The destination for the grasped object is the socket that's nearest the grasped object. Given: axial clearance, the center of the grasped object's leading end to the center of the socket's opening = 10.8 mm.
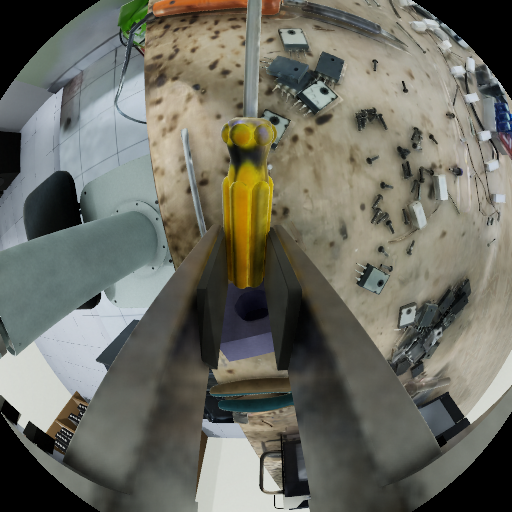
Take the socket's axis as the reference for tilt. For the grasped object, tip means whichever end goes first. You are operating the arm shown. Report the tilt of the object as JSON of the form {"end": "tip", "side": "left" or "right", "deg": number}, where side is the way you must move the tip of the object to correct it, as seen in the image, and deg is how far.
{"end": "tip", "side": "right", "deg": 12.7}

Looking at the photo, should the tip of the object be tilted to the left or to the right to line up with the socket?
To the right.

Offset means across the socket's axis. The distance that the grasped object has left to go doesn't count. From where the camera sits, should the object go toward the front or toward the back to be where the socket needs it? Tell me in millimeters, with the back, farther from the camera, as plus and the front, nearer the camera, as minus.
-8 mm

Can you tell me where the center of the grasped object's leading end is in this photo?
[246, 278]

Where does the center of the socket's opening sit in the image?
[253, 304]

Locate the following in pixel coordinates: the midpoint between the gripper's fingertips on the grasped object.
[246, 256]

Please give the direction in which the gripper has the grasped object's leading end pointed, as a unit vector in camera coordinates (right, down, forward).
[-0.04, 0.79, 0.61]

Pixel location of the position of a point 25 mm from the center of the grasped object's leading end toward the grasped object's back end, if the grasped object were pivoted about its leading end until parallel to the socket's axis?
[233, 235]

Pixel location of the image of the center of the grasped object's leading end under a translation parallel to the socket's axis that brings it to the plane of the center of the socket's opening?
[250, 293]
